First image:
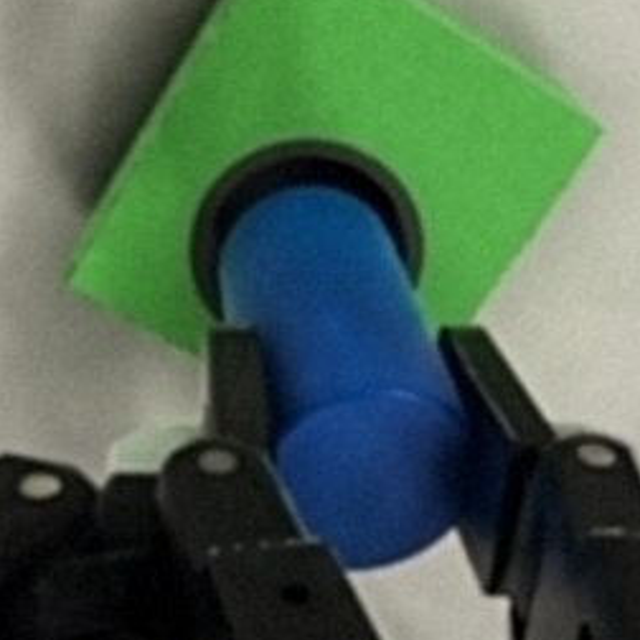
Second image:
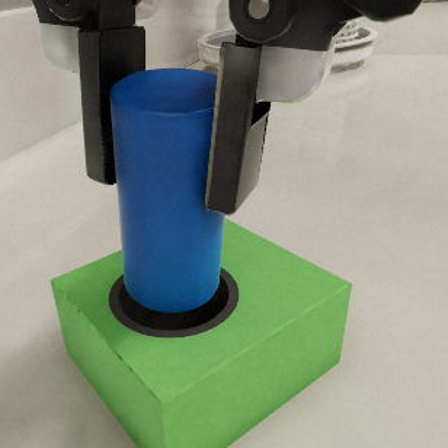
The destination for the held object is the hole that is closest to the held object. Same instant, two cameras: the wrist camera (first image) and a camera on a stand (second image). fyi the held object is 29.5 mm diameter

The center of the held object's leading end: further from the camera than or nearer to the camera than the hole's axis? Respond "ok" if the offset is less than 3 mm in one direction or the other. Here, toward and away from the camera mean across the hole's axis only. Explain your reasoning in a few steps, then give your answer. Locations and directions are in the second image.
The second image: leading end at [171, 278], hole at [173, 292]
The first image: leading end at [306, 264], hole at [307, 253]
Let g be the gap along the axis, d the offset away from the second image's camera, and s the offset to the right in the second image
s ≈ -0.3 mm
In the second image it looks 4.2 mm out along the axis: 0.79 g + 0.61 d = 4.2
In the first image it looks 1.9 mm out along the axis: 0.37 g - 0.88 d - 0.3 s = 1.9
Solving: g = 5.2 mm, d = 0.1 mm
So: ok
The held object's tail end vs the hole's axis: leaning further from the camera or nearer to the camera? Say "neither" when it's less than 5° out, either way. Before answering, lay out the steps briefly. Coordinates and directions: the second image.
If it were straight, the held object would be seen about 54° from end-on
It's seen about 47° from end-on
Its tail end leans 54 - 47 = 7° nearer to the camera, so its leading end points further from the camera
So: Nearer
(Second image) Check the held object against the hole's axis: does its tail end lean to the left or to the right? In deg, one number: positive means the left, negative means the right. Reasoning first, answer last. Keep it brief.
Leading end at [171, 278]
50 mm back along its center line: [172, 130]
If it were straight, that would be at [159, 121]
The difference has a component of 11.9 px to the right
At about 3.96 px/mm, that's 11.9 / 3.96 = 3.0 mm
Its tail end leans asin(3.0 / 50) = 3° that way, so its leading end points to the left
So: -3
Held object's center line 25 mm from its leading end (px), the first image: [328, 341]
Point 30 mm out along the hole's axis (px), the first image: [312, 327]
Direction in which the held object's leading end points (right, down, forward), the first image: [0.01, -0.43, 0.90]
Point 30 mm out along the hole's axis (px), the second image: [167, 208]
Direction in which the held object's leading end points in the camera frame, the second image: [0.01, 0.80, 0.60]
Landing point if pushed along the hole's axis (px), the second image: [172, 292]
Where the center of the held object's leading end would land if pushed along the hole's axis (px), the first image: [305, 253]
